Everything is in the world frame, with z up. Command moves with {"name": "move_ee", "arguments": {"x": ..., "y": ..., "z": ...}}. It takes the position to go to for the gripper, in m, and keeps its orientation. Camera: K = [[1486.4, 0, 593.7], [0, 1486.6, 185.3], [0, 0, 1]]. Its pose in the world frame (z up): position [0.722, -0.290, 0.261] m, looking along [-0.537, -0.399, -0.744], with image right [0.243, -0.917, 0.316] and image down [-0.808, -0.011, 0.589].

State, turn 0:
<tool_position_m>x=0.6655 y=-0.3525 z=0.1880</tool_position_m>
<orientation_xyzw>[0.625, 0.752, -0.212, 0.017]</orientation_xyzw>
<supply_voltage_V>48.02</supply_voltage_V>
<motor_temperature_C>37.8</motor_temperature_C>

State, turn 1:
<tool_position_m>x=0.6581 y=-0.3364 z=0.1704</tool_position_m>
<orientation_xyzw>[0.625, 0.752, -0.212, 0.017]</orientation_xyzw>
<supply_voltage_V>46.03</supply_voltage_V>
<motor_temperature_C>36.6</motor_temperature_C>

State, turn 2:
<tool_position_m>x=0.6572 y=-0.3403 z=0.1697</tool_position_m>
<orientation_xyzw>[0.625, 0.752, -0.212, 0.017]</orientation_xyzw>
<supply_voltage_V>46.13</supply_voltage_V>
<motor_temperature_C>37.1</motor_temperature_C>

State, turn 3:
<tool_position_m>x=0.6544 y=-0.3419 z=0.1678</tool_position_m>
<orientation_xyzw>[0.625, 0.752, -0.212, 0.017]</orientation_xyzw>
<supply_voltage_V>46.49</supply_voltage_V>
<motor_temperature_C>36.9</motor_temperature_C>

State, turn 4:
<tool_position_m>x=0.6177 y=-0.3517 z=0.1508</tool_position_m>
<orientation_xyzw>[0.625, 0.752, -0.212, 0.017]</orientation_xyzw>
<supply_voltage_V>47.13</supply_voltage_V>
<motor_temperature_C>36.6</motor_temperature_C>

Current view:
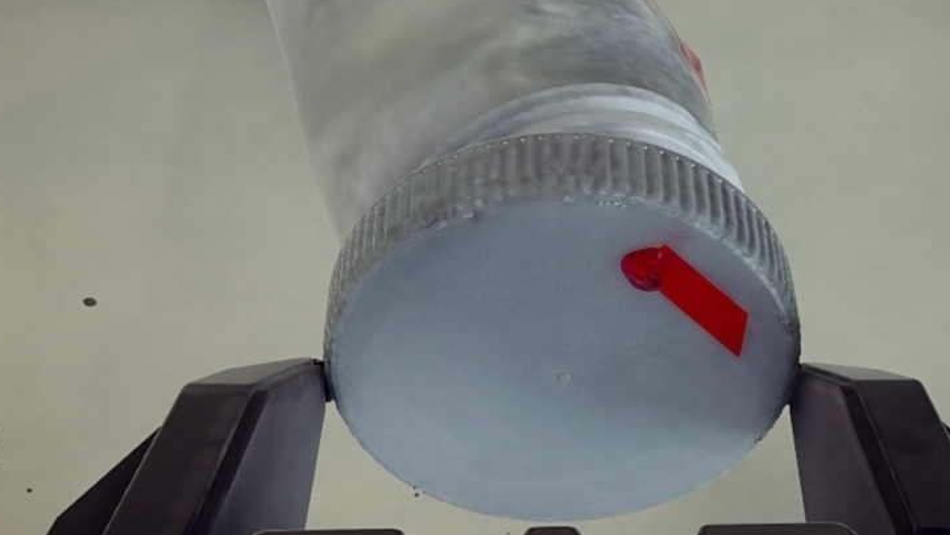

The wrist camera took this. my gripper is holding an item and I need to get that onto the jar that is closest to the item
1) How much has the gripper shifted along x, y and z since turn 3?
x=-0.0367 y=-0.0098 z=-0.0170
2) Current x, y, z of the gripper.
x=0.6177 y=-0.3517 z=0.1508
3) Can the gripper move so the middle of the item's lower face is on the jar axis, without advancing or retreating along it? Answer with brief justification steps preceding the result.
Now at x=0.6177 y=-0.3517 z=0.1508
Move by x=-0.0038 y=-0.0061 z=0.0000
x: 0.6177 - 0.0038 = 0.6139
y: -0.3517 - 0.0061 = -0.3578
z: 0.1508 + 0.0000 = 0.1508
Final answer: {"name": "move_ee", "arguments": {"x": 0.6139, "y": -0.3578, "z": 0.1508}}
